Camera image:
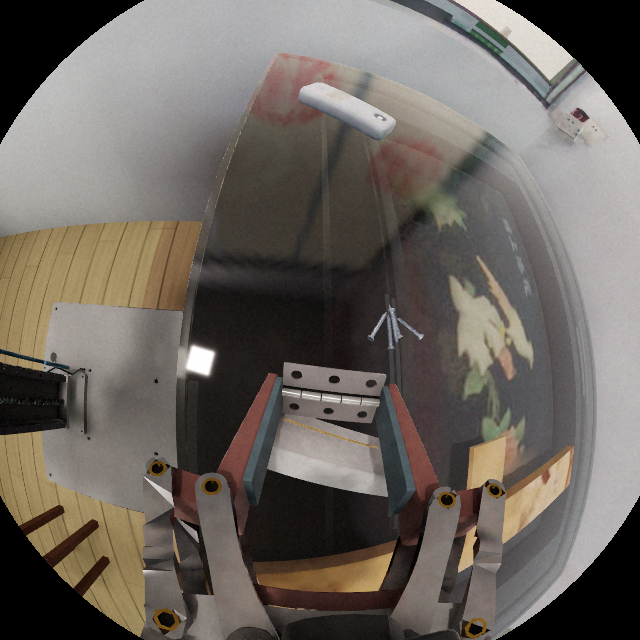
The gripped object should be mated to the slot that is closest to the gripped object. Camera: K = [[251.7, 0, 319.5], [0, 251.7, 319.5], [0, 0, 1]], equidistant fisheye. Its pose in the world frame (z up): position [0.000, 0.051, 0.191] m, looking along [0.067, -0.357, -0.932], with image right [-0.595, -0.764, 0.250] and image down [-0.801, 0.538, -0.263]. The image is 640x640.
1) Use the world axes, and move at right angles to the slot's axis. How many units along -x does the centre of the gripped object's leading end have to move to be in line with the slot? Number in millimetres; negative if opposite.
7
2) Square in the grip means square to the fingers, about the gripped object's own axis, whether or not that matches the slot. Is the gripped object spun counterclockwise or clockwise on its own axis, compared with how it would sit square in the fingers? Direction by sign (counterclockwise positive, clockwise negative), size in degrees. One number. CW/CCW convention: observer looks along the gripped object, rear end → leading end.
-1
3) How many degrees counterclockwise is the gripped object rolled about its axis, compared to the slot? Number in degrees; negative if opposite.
-3
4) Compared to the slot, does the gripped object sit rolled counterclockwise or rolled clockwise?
Clockwise
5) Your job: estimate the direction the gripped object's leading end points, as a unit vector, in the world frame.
[-0.64, 0.44, -0.63]
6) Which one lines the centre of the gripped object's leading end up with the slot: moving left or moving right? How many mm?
8 mm right
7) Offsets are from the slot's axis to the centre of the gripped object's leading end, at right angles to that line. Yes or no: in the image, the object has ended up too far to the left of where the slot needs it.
Yes
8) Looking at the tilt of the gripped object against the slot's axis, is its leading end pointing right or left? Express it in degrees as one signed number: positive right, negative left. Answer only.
13
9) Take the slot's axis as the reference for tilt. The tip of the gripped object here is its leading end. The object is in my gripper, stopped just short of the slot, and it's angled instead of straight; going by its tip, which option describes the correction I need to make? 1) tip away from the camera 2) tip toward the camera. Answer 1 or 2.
2
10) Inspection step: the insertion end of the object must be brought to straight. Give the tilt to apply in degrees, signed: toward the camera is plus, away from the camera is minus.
16°
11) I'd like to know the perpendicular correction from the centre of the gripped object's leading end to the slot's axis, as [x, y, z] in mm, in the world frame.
[-7.0, -3.6, 1.0]
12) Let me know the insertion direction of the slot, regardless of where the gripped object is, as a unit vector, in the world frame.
[-0.45, 0.72, -0.53]
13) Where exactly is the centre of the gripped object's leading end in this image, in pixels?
(327, 418)
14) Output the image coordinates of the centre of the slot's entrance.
(333, 435)
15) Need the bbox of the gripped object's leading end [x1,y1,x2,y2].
[281, 411, 371, 423]
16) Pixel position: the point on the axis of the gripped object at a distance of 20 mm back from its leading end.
(332, 390)
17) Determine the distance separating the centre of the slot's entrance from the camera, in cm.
14.5 cm
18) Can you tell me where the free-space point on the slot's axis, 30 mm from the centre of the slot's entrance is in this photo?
(358, 393)
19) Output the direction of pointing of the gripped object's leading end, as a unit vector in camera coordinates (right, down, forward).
[-0.11, 0.91, 0.39]
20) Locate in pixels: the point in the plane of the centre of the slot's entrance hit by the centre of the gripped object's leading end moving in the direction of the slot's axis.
(320, 430)
